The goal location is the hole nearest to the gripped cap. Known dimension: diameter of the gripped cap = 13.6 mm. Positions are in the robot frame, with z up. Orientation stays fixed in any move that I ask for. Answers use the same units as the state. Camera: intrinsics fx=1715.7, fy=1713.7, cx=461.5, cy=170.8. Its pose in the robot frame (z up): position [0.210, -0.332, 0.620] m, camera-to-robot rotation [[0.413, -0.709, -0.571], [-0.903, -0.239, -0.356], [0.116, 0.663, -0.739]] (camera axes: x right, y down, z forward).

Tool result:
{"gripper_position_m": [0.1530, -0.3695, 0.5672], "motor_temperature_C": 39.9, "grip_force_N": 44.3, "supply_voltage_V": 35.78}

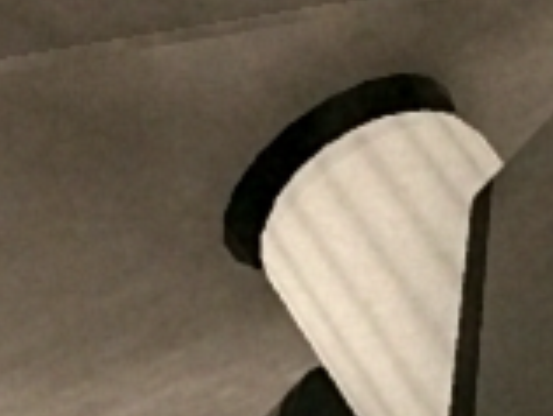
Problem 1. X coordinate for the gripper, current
0.1530

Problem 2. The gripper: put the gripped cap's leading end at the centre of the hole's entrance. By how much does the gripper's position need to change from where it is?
[0.0008, 0.0015, 0.0004]
